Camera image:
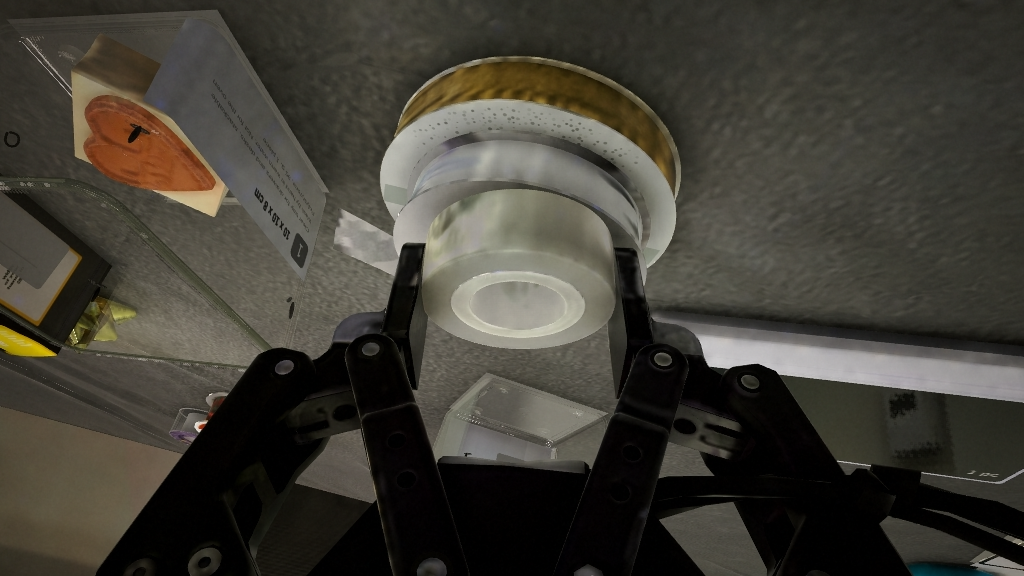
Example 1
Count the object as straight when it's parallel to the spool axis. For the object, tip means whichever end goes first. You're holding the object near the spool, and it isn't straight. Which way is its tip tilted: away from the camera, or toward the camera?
away

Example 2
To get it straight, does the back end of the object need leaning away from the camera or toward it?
Away from the camera

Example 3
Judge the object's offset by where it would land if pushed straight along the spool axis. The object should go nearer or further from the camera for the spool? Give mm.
Further, 22 mm.

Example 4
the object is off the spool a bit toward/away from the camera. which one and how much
toward, 22 mm

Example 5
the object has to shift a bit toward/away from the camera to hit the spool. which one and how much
away, 22 mm

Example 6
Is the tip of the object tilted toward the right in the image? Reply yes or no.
no

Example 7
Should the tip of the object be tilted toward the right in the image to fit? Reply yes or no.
yes

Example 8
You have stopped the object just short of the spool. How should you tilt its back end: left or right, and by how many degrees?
Left, 8.8°
